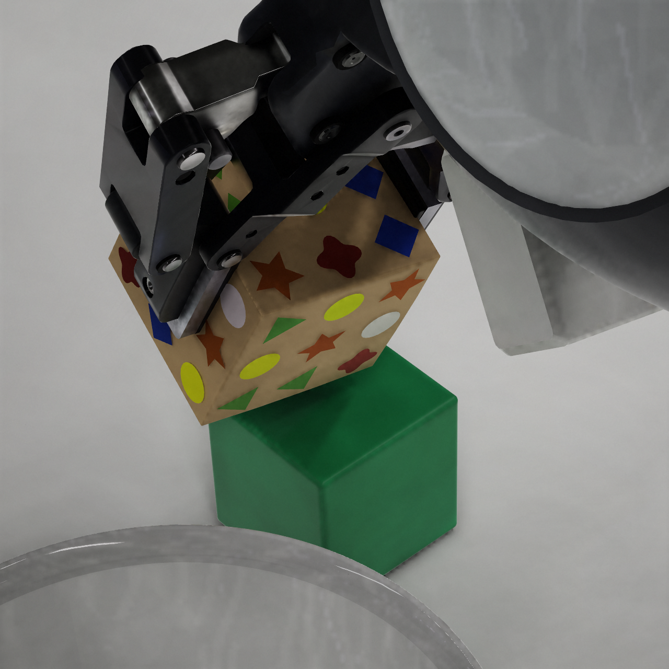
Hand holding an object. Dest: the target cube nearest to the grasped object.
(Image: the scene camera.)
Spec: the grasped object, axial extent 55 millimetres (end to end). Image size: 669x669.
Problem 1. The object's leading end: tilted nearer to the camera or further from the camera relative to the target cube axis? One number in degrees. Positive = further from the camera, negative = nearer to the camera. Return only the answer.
16
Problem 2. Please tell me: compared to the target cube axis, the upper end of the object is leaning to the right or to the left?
right
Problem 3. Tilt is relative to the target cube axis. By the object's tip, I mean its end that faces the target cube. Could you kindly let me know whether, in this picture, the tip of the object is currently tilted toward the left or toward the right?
The tip is tilted toward the left.
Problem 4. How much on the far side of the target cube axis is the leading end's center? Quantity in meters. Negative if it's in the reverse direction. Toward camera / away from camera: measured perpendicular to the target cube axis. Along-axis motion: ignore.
0.011
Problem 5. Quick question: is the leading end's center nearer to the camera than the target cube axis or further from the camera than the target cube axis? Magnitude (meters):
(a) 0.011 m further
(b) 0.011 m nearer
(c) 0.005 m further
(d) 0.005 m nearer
a
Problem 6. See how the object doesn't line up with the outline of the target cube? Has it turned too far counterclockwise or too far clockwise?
clockwise
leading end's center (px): [239, 317]
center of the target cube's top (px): [330, 393]
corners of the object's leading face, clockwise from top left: [106, 262], [276, 213], [370, 370], [200, 429]
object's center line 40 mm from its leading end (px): [284, 231]
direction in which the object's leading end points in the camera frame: [-0.32, 0.53, 0.79]
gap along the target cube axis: 0.020 m
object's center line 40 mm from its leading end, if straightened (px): [230, 197]
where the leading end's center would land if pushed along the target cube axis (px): [244, 371]
